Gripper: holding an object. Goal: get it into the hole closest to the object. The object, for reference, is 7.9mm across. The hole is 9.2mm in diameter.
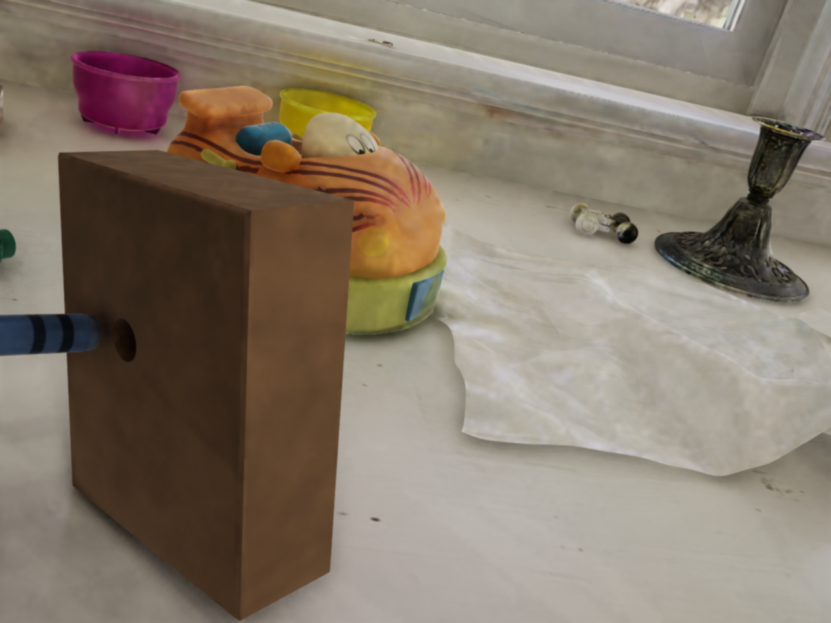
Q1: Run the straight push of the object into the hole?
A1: No. Swing the object's back end 9° toward the bottom of the picture and 5° to the far side, pivoting on its leading end. Move the object 3.0 mm toward the bottom of the picture and 7.1 mm to the near side. Then guide it straight in.
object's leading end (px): (92, 332)
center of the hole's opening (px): (124, 340)
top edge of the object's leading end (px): (91, 314)
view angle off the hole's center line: 63°
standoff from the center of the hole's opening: 2.8 mm
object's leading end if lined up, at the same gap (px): (111, 343)
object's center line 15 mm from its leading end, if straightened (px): (19, 346)
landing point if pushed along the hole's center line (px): (105, 329)
